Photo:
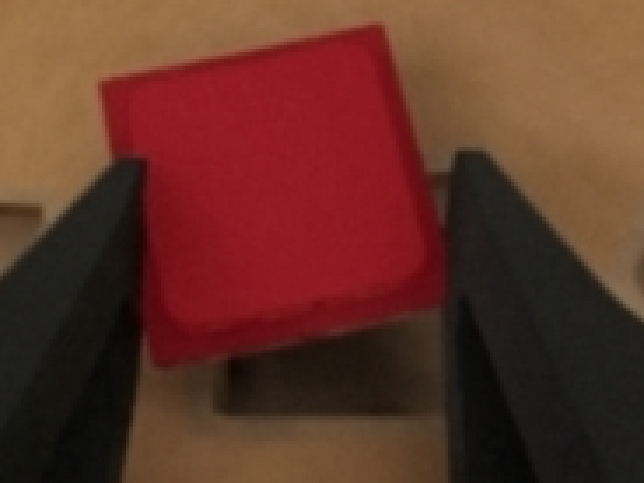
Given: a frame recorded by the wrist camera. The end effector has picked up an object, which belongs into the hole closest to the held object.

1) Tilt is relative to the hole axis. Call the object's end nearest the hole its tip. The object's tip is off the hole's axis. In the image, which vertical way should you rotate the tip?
Down
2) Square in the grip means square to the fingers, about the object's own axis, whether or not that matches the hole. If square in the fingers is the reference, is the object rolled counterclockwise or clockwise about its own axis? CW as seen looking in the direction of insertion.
Counterclockwise
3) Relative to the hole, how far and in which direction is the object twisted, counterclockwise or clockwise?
It's twisted 14° counterclockwise.
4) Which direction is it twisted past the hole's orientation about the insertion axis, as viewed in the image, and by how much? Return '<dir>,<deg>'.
counterclockwise,14
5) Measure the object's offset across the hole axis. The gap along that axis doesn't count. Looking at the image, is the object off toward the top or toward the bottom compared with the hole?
It's off toward the top of the image.
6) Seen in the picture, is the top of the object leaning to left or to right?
right
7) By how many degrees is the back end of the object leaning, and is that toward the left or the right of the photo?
7°, toward the right.
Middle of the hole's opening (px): (344, 293)
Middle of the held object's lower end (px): (273, 207)
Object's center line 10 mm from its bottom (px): (273, 189)
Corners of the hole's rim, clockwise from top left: (223, 177), (467, 170), (476, 412), (212, 414)
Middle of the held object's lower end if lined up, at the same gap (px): (325, 256)
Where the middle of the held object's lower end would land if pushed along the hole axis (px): (301, 252)
